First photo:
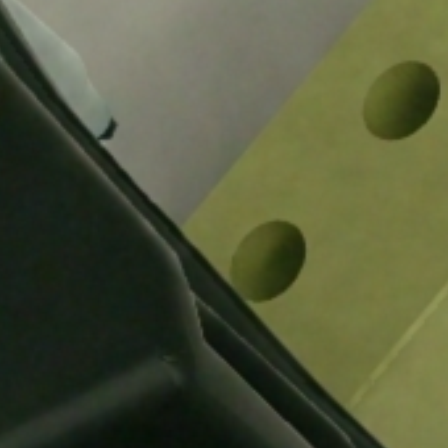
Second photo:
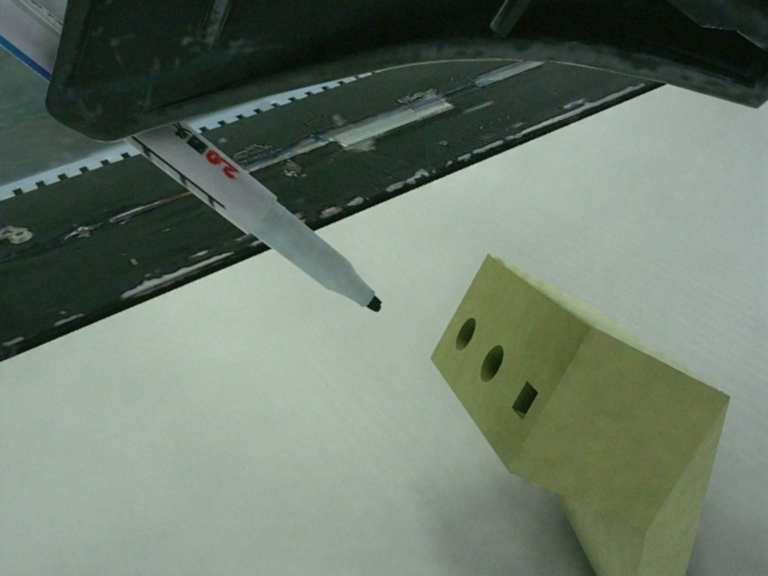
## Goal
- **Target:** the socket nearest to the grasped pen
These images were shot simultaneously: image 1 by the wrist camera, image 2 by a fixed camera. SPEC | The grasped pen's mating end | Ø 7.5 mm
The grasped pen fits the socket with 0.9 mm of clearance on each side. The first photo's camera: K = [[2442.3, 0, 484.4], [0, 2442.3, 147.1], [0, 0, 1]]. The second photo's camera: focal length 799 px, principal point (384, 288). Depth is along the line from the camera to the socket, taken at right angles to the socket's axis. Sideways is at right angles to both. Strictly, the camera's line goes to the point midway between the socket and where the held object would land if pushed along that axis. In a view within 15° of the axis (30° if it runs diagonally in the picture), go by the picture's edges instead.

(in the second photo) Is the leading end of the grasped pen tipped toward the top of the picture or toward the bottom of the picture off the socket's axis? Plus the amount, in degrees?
down, 12°
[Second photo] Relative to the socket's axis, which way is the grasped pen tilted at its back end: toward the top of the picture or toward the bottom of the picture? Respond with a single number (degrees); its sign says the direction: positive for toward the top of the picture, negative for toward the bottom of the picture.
12
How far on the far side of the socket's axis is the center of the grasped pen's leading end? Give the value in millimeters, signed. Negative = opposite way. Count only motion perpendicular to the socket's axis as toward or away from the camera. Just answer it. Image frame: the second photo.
1
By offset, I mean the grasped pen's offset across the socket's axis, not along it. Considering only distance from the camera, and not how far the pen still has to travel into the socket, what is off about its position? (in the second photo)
It is too far from the camera
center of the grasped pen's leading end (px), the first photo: (108, 134)
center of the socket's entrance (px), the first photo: (267, 260)
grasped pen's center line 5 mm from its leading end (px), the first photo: (84, 114)
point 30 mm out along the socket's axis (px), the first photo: (97, 135)
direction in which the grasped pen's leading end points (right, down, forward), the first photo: [0.30, 0.35, 0.89]
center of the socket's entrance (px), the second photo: (491, 363)
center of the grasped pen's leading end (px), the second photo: (382, 310)
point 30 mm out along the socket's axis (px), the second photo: (379, 310)
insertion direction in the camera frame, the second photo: [0.86, 0.42, 0.28]
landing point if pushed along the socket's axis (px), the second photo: (491, 361)
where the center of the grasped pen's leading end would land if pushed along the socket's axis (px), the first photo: (273, 256)
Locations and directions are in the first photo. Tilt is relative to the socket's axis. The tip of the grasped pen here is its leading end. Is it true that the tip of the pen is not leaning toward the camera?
Yes
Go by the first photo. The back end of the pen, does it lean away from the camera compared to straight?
No
